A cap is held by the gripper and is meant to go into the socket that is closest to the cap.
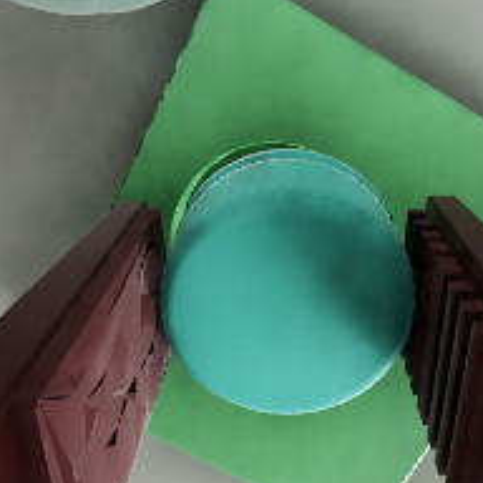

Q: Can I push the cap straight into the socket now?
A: No. Swing the cap's tail end 14° up in the image, pivoting on its leading end. Shift the cap 2.3 mm left. Then slide it straight in.
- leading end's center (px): (286, 261)
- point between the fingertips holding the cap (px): (286, 274)
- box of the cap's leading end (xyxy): [175, 148, 396, 353]
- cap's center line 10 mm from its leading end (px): (286, 291)
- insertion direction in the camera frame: [0.02, -0.28, 0.96]
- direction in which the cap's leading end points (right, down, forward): [0.01, -0.50, 0.87]
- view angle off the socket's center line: 9°

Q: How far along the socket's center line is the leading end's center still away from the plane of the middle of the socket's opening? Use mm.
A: Hard to tell when looking along the axis: roughly 5 to 16 mm. A look from the side would settle it.
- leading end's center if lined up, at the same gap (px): (270, 260)
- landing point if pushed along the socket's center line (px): (285, 249)
